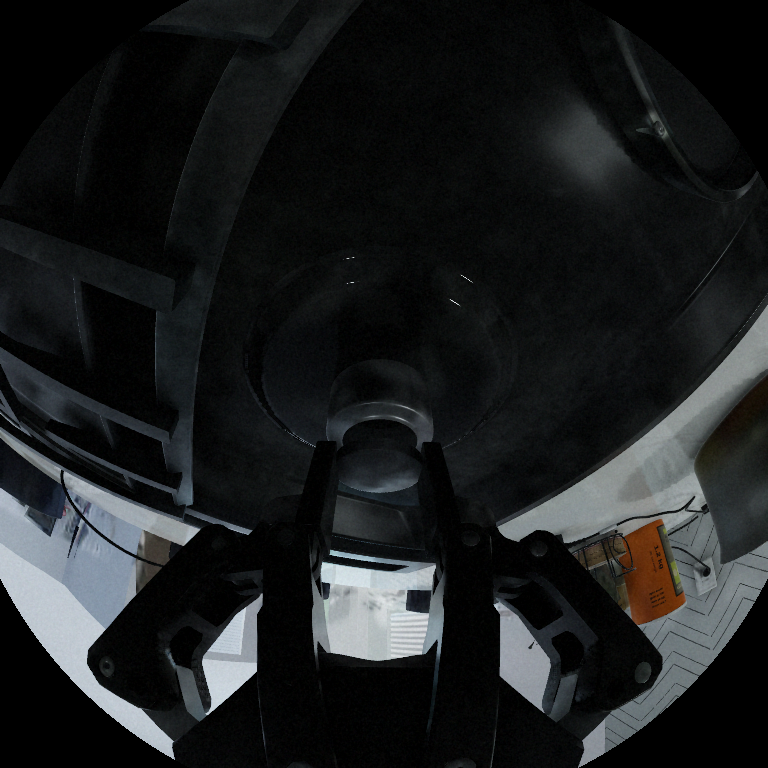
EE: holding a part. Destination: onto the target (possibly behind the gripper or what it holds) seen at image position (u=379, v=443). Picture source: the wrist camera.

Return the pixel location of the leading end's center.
(378, 461)
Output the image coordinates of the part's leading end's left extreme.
(334, 460)
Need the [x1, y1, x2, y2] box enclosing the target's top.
[340, 417, 419, 463]
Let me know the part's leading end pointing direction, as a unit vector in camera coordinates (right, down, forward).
[0.01, -0.70, 0.72]
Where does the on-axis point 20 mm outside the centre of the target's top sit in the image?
(379, 486)
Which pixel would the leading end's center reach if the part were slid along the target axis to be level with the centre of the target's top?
(378, 442)
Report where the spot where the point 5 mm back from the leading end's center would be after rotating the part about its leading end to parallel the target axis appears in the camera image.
(378, 472)
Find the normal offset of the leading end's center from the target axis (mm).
0.4 mm
